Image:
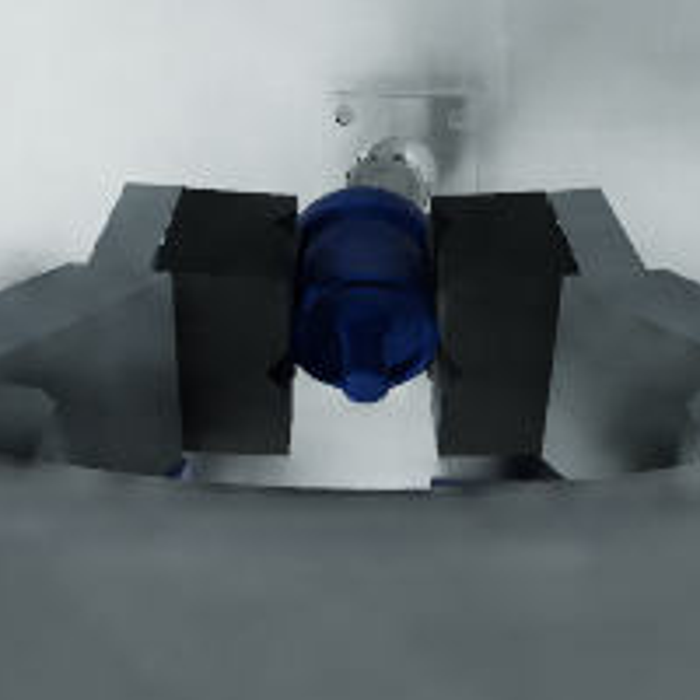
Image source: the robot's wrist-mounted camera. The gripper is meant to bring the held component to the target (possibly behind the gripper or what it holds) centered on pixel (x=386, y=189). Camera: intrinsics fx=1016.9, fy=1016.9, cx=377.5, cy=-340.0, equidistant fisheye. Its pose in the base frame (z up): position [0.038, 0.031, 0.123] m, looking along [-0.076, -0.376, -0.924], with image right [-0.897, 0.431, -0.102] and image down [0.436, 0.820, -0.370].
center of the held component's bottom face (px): [362, 246]
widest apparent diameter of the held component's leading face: 150 px
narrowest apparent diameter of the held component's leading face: 121 px
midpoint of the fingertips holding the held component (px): [362, 254]
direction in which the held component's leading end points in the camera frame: [-0.02, 0.03, 1.00]
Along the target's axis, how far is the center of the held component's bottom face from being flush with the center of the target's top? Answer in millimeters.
Unclear from nearly end-on: probably 3 to 14 mm. A side view would settle it.
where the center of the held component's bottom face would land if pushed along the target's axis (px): [368, 237]
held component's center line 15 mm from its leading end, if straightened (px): [339, 282]
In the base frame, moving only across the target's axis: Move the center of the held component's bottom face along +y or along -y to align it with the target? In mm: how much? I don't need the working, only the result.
3.7 mm -y
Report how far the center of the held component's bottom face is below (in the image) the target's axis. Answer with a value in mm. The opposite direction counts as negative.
4.9
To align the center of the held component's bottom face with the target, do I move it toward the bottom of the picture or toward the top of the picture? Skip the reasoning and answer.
up
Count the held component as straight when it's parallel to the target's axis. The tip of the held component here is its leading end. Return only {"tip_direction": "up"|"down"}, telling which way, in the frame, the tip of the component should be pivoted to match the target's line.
{"tip_direction": "down"}
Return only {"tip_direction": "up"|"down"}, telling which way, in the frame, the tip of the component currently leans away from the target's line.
{"tip_direction": "up"}
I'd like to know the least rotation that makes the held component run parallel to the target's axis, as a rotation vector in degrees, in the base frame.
[21, -2, 0]
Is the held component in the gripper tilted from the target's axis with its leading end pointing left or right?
left
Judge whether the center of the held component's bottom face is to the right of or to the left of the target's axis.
left
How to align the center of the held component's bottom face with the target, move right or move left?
right
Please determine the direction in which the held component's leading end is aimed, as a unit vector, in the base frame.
[-0.04, -0.36, -0.93]
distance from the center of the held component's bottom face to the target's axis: 5.2 mm
